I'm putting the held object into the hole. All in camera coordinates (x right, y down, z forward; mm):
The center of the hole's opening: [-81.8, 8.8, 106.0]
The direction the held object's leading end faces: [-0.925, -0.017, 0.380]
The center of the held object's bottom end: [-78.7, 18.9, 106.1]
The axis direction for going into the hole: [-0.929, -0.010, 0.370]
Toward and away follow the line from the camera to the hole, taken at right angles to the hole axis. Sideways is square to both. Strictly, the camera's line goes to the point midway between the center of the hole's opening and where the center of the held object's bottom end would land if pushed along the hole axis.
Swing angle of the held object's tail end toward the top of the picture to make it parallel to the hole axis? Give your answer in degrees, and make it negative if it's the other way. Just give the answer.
0.5

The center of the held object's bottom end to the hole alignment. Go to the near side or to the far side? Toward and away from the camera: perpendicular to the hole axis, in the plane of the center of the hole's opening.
Near side

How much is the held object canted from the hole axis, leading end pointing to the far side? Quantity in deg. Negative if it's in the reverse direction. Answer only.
0.5

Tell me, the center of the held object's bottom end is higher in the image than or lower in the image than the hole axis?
Lower
